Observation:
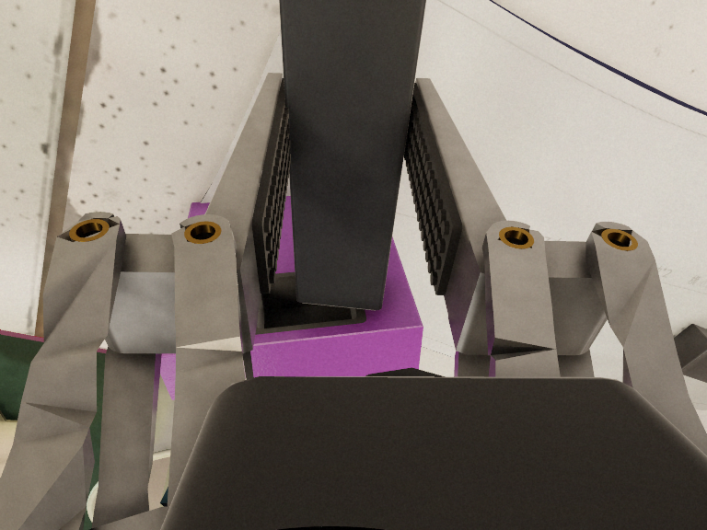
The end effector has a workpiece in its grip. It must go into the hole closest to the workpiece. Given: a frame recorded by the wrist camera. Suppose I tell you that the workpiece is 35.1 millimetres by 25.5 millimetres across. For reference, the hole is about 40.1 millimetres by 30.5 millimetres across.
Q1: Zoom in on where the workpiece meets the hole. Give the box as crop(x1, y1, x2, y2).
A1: crop(90, 0, 530, 440)
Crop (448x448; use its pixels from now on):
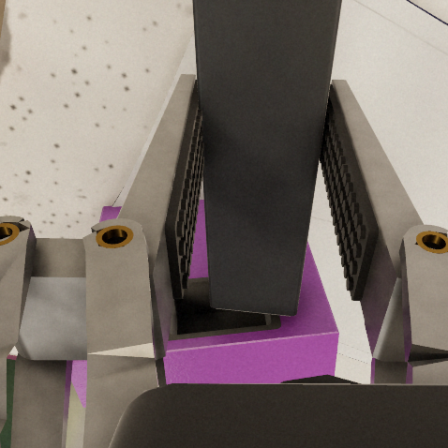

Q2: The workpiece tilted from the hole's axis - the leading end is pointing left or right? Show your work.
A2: Leading end at (256, 290)
50 mm back along its center line: (260, 192)
If it were straight, that would be at (251, 184)
The difference has a component of 7.6 px right
At about 2.87 px/mm, that's 7.6 / 2.87 = 2.6 mm
Its tail end leans asin(2.6 / 50) = 3° that way, so its leading end points left
Final answer: Left

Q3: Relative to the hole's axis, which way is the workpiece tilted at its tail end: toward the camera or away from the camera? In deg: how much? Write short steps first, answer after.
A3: Leading end at (256, 290)
50 mm back along its center line: (260, 192)
If it were straight, that would be at (251, 184)
The difference has a component of 8.3 px toward the camera
At about 1.45 px/mm, that's 8.3 / 1.45 = 5.7 mm
Its tail end leans asin(5.7 / 50) = 7° that way, so its leading end points away from the camera
Final answer: 7° toward

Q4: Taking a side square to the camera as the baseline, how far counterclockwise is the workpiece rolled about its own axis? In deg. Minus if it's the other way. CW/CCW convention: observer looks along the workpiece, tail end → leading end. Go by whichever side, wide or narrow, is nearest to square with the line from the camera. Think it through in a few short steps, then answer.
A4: Across its leading end, its midline runs from (214, 286) to (297, 294)
Square to the camera, that would run from (214, 288) to (298, 292)
So it's rolled about 4° clockwise
Final answer: -4

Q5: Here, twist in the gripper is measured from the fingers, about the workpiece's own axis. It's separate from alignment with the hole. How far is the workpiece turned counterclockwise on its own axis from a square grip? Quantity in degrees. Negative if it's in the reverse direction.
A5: -7

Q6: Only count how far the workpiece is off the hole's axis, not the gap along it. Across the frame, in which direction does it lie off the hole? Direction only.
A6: right

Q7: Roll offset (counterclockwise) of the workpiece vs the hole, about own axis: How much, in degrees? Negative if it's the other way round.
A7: -13

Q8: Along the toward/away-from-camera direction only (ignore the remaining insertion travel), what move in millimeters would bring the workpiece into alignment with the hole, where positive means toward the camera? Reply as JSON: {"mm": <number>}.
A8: {"mm": 2.6}

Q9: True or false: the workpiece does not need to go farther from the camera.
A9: True

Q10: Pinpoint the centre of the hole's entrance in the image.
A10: (219, 303)

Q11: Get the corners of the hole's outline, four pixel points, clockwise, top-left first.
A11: (171, 284), (262, 275), (272, 324), (169, 335)

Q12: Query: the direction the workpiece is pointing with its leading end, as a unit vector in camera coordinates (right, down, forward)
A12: [-0.05, 0.70, 0.71]

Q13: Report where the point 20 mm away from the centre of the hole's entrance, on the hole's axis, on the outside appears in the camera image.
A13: (215, 266)

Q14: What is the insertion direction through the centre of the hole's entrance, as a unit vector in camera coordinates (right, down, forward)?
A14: [0.02, 0.77, 0.63]

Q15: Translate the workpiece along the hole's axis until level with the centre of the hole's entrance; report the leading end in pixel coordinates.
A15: (256, 296)
